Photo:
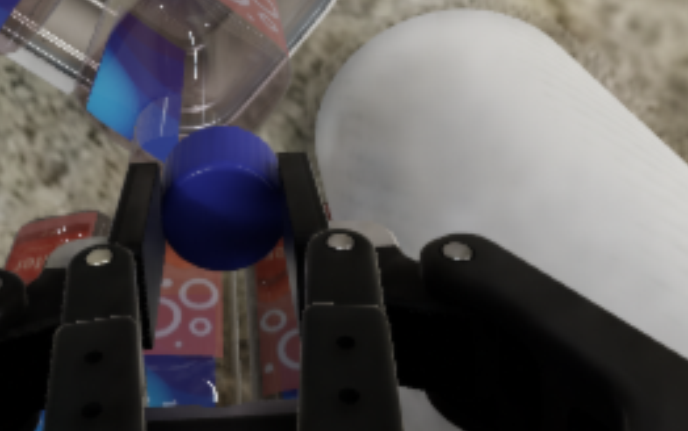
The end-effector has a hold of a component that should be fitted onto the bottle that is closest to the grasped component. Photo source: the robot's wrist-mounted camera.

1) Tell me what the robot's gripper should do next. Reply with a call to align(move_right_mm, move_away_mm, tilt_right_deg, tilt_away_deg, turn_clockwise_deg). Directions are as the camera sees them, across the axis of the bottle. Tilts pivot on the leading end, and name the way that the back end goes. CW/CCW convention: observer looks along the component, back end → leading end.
align(-12.4, 3.9, 0, 3, 0)
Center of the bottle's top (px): [174, 176]
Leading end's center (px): [221, 179]
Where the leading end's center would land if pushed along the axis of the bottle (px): [221, 165]
